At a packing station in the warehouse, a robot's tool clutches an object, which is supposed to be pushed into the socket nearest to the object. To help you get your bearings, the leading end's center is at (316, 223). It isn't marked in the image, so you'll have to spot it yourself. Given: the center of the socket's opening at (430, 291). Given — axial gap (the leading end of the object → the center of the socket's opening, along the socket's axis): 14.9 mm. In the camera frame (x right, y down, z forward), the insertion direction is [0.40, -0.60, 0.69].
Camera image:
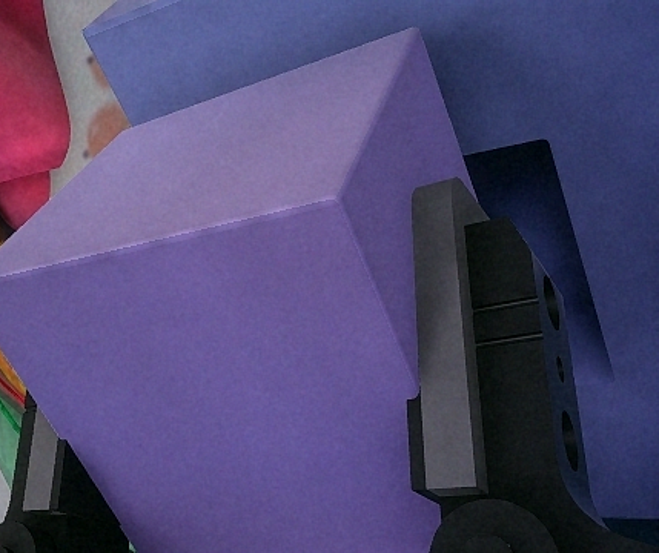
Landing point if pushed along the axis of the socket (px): (339, 176)

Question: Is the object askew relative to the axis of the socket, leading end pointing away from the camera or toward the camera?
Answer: Away

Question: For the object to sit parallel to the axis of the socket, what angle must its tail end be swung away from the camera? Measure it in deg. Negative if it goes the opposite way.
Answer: 5
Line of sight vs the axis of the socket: 40°
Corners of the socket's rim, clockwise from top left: (252, 200), (546, 137), (620, 385), (348, 399)
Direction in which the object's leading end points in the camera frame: [0.38, -0.54, 0.75]

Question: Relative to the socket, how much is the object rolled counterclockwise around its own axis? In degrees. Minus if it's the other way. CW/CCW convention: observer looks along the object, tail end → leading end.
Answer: 1

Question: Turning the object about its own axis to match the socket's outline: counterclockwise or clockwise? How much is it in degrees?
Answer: 1° clockwise
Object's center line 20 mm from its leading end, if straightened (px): (278, 297)
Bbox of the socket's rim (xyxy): [252, 137, 620, 399]
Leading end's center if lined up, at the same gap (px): (414, 343)
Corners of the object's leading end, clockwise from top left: (121, 129), (418, 23), (523, 322), (243, 364)

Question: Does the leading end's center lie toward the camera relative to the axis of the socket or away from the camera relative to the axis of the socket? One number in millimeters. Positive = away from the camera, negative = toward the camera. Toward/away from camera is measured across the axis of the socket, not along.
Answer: -17.3

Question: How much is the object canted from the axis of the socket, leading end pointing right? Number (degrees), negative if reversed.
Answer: -1
